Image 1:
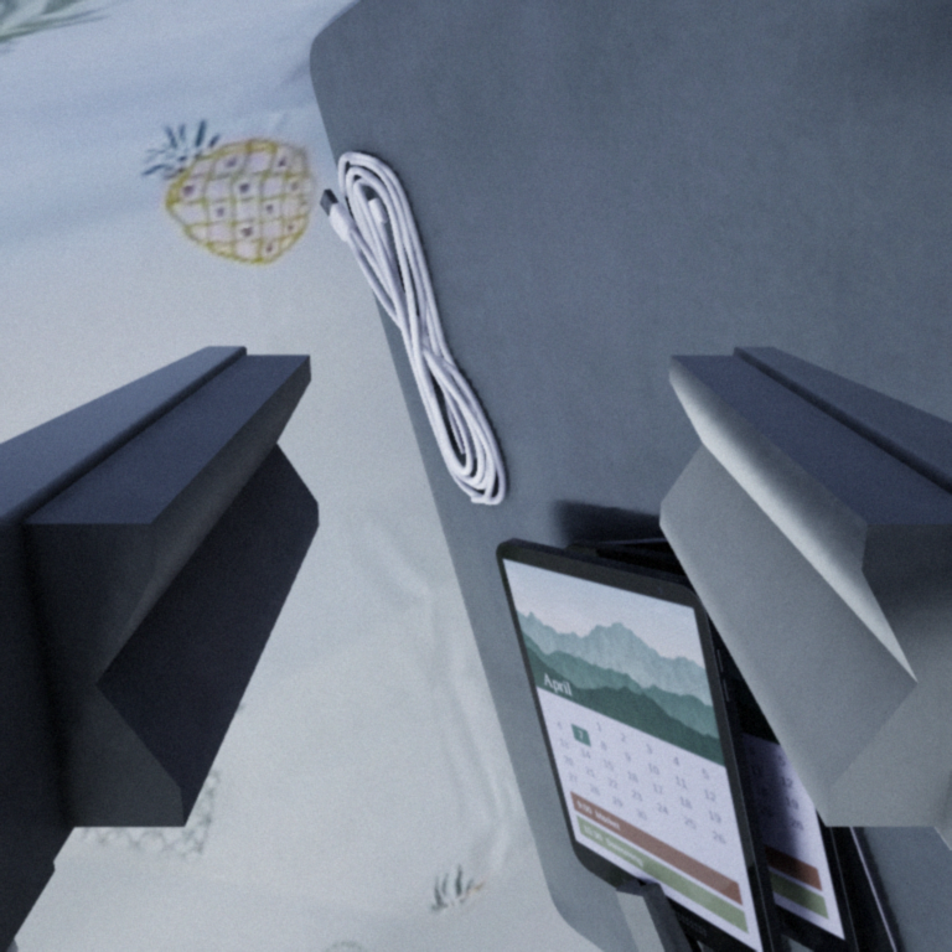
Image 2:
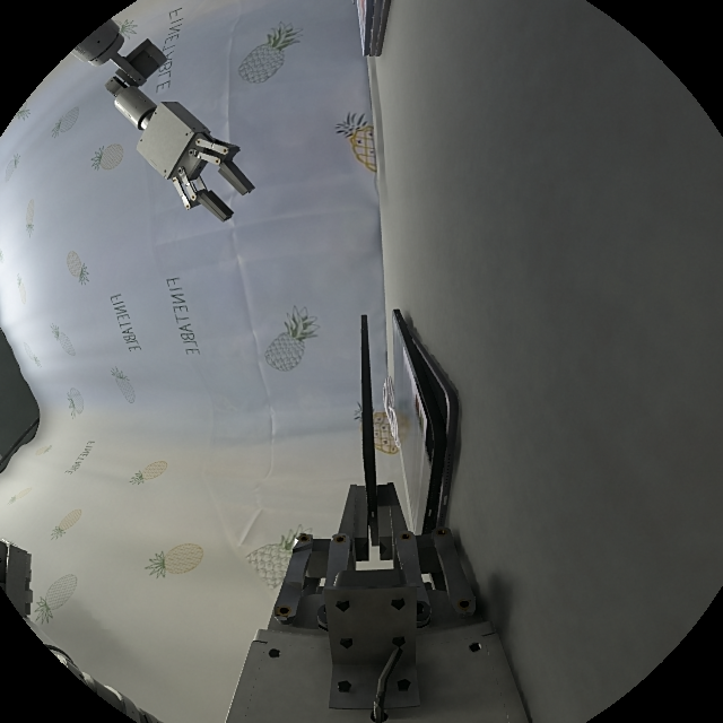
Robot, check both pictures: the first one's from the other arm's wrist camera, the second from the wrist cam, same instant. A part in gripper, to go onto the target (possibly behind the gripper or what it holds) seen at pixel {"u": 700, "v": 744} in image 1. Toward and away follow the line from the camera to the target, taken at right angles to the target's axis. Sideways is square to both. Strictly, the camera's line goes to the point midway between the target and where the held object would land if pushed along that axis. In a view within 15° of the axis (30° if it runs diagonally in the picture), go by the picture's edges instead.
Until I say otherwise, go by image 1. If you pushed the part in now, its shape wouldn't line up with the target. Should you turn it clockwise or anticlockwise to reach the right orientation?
Turn it anticlockwise.

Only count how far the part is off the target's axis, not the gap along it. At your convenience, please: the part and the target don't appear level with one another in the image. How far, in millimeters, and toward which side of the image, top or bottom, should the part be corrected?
Toward the bottom, 16 mm

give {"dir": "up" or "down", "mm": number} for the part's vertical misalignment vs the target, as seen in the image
{"dir": "up", "mm": 16}

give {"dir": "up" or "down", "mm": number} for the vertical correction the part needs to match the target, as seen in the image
{"dir": "down", "mm": 16}
